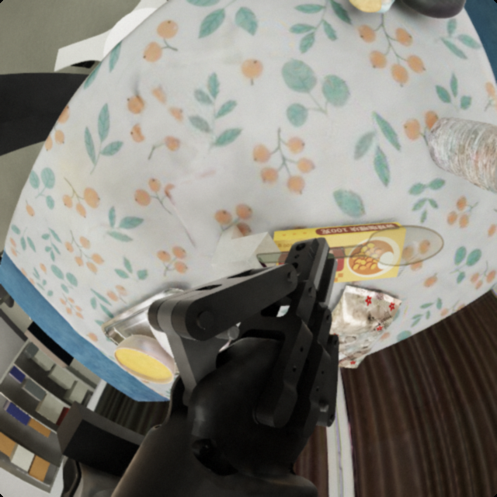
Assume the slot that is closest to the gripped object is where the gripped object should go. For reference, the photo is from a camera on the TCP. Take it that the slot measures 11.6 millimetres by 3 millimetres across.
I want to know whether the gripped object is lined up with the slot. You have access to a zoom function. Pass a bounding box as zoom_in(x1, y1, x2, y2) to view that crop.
zoom_in(240, 210, 340, 310)
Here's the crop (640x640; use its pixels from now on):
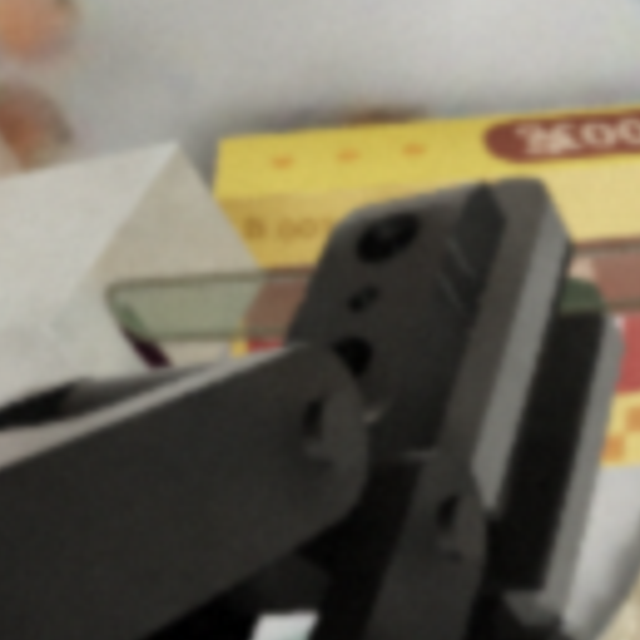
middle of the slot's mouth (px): (148,349)
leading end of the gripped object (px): (113,314)
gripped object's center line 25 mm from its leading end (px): (272,301)
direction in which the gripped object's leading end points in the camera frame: [-0.68, 0.09, 0.72]
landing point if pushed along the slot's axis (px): (112,314)
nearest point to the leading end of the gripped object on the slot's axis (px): (149,349)
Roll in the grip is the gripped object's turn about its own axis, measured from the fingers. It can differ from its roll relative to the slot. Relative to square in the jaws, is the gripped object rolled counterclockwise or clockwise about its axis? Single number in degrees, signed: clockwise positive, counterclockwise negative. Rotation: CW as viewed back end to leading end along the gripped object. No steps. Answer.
-1
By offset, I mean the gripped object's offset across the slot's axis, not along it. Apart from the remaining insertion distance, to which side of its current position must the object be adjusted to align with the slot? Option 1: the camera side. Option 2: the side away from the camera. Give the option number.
2
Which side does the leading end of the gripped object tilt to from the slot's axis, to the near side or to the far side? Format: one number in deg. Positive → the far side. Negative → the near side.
-1
